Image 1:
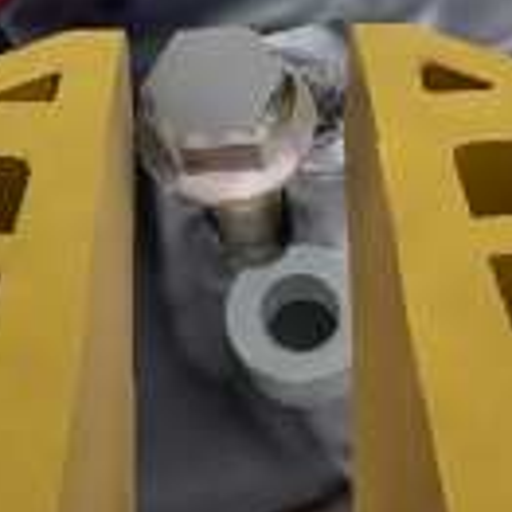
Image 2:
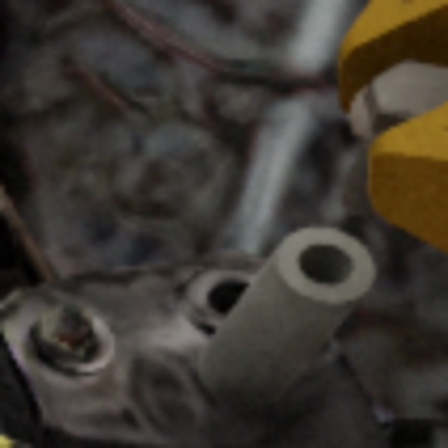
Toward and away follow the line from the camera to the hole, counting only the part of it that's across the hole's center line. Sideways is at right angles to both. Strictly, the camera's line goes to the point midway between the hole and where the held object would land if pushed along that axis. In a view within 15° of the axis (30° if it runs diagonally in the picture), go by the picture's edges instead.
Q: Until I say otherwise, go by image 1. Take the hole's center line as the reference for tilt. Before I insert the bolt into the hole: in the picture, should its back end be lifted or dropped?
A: Dropped

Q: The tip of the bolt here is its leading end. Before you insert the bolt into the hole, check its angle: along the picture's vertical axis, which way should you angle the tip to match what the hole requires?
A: Up

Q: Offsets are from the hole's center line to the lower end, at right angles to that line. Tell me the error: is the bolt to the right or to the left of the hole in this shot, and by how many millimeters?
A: To the left, 3.4 millimeters

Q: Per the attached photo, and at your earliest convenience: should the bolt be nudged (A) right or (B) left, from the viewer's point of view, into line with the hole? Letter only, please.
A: A

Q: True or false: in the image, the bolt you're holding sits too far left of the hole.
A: True

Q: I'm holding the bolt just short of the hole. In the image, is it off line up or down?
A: up

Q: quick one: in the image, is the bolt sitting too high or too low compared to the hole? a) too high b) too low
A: a

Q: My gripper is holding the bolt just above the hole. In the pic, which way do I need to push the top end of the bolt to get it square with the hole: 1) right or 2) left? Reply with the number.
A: 1

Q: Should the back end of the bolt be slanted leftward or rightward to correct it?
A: It should be slanted rightward.
